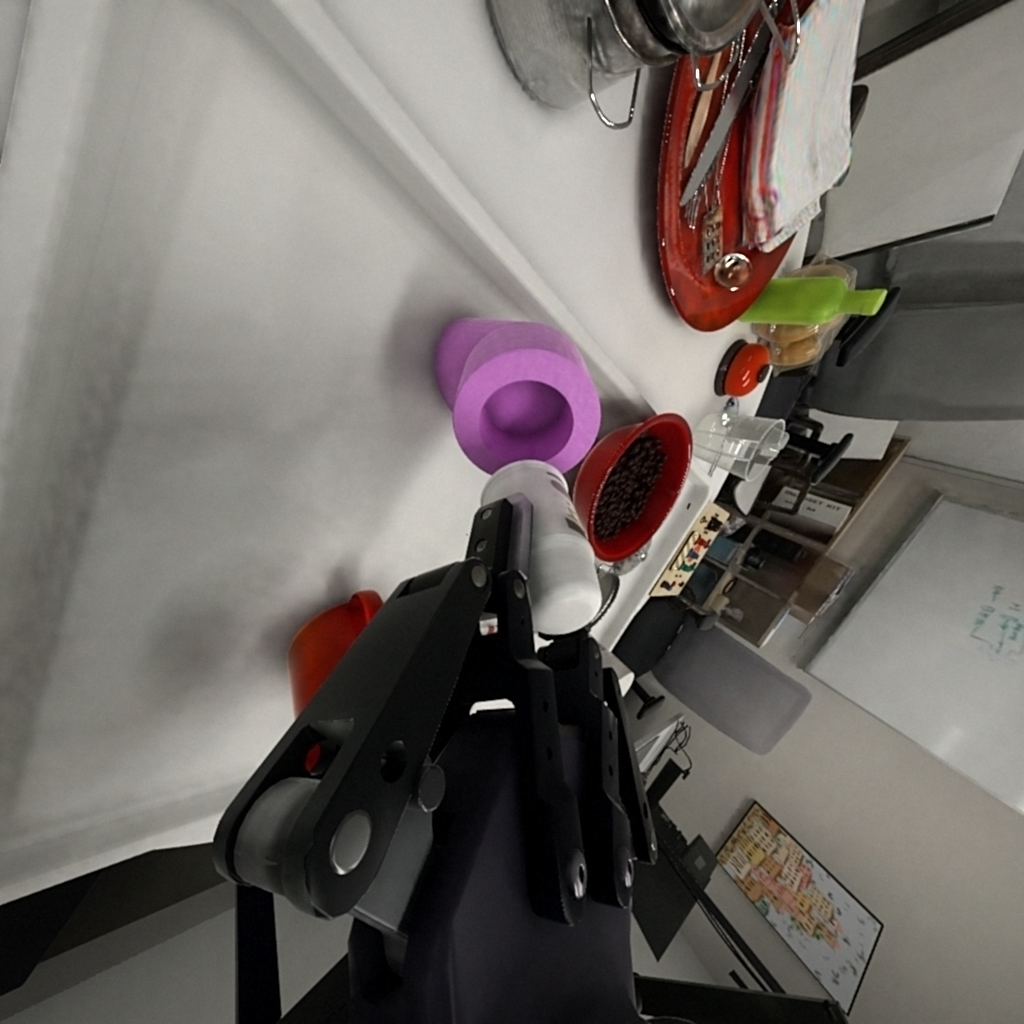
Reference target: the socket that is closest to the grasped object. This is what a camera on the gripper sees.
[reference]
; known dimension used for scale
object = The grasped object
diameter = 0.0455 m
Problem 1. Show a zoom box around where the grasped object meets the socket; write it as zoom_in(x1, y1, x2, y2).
zoom_in(300, 240, 710, 650)
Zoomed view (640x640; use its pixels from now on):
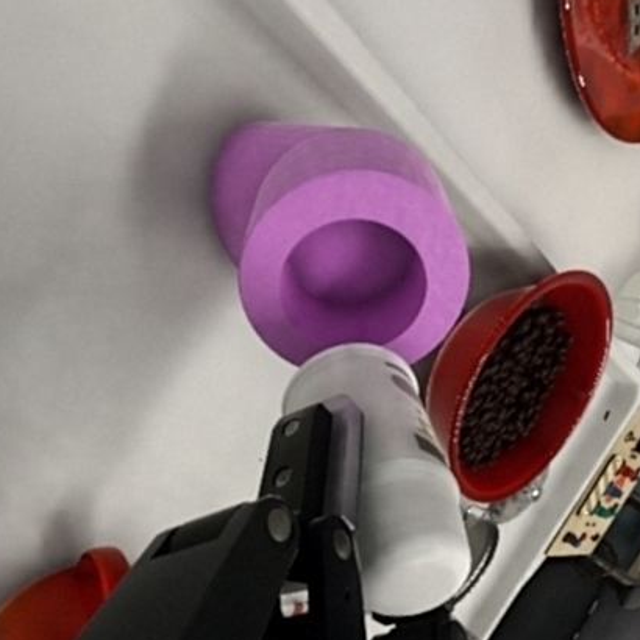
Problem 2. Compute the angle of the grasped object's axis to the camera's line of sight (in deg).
37 degrees
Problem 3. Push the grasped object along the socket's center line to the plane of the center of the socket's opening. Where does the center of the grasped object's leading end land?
(348, 367)
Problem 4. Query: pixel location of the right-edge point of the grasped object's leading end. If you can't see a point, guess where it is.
(415, 393)
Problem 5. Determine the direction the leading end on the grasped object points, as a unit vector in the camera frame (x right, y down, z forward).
[-0.18, -0.60, 0.78]
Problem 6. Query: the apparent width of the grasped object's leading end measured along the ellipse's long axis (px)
138 px
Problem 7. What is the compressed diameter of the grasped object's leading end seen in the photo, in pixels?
109 px
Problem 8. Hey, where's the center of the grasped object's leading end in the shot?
(349, 403)
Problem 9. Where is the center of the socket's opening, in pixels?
(352, 292)
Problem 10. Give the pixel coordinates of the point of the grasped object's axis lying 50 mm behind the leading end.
(390, 516)
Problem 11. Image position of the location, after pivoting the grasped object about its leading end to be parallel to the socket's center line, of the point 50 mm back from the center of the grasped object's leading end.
(353, 533)
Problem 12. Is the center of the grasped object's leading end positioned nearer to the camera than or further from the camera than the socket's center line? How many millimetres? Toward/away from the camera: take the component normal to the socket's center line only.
further, 30 mm
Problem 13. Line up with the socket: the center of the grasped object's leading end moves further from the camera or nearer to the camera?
nearer
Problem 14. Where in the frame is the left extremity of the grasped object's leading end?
(281, 414)
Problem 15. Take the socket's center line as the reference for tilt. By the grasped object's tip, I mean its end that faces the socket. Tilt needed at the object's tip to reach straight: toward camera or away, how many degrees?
Toward, 6°
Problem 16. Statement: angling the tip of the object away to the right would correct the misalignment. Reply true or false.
true
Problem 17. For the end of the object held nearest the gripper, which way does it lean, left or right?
right
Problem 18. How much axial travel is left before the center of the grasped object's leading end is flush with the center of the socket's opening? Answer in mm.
19 mm
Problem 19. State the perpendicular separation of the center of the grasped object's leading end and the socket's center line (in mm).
30 mm
